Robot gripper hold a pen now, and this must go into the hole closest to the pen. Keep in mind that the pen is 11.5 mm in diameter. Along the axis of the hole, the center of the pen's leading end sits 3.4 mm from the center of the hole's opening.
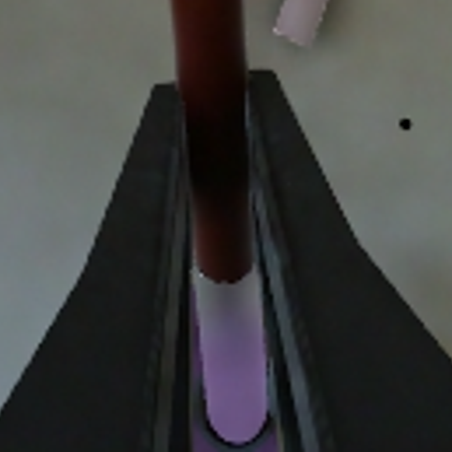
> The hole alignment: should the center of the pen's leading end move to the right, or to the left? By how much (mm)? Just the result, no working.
Left, 0.1 mm
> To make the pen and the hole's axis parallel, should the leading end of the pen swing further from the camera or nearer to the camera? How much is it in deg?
Nearer, 6°
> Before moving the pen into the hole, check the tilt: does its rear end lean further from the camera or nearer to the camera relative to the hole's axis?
Nearer
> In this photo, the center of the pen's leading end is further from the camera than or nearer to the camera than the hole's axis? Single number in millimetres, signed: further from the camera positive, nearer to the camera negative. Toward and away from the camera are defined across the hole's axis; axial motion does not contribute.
-3.1
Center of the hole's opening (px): (236, 399)
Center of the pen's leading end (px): (237, 404)
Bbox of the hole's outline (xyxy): [198, 356, 273, 447]
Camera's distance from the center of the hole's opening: 17.0 cm
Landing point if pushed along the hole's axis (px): (238, 418)
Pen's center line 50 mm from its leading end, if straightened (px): (216, 182)
